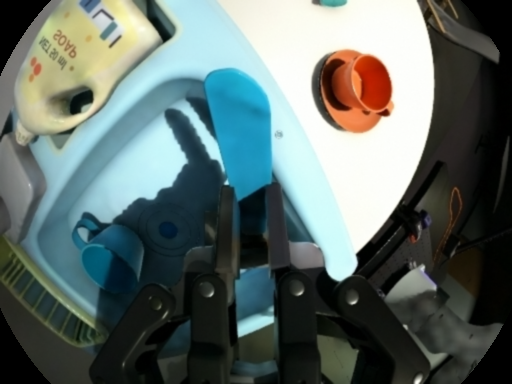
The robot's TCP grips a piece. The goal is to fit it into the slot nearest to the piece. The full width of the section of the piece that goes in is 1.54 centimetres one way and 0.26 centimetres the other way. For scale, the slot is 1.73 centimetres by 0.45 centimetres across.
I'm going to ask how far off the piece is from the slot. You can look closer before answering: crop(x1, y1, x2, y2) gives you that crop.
crop(210, 180, 310, 280)
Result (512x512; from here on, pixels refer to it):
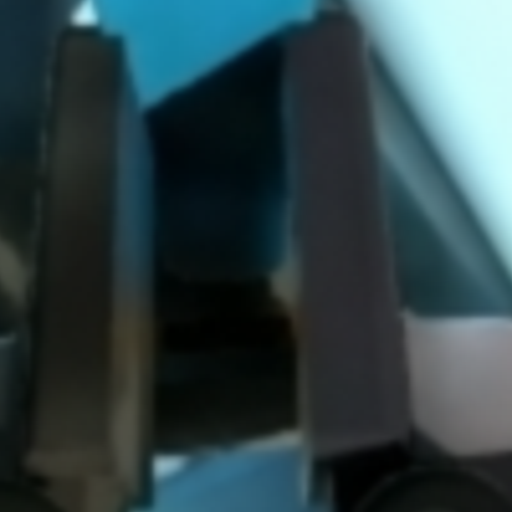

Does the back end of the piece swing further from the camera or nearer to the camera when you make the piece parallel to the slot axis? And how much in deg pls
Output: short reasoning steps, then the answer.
Leading end at (228, 272)
50 mm back along its center line: (195, 58)
If it were straight, that would be at (307, 16)
The difference has a component of 64.7 px nearer to the camera
At about 8.47 px/mm, that's 64.7 / 8.47 = 7.6 mm
Its back end leans asin(7.6 / 50) = 9° that way, so its leading end points further from the camera
Final answer: 9° further

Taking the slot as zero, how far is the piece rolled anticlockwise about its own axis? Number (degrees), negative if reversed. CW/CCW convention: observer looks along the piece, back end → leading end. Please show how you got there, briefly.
Across its leading end, its midline runs from (185, 274) to (270, 269)
Matched to the slot, that would run from (185, 278) to (270, 266)
So it's rolled about 5° clockwise
Final answer: -5

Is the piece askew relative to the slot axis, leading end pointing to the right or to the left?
right

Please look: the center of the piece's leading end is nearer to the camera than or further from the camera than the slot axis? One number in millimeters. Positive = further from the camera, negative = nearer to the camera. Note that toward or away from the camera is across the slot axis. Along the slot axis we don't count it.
+7.3

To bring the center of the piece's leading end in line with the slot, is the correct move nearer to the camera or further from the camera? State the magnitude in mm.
7.3 mm nearer

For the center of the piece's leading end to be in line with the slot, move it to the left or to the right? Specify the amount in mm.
2.6 mm right

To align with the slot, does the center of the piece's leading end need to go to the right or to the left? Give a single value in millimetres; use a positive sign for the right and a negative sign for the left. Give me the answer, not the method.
+2.6

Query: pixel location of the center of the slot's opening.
(228, 333)

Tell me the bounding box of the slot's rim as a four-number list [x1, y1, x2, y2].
[159, 313, 296, 354]

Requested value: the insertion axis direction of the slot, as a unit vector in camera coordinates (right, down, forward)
[-0.15, 0.63, 0.76]

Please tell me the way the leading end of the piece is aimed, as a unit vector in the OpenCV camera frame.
[0.05, 0.56, 0.83]

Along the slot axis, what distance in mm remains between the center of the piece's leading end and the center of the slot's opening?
2.4 mm

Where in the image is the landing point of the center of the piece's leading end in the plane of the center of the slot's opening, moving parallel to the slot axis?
(225, 280)

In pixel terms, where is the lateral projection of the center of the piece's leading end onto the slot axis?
(231, 326)

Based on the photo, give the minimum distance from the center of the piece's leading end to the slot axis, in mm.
7.7
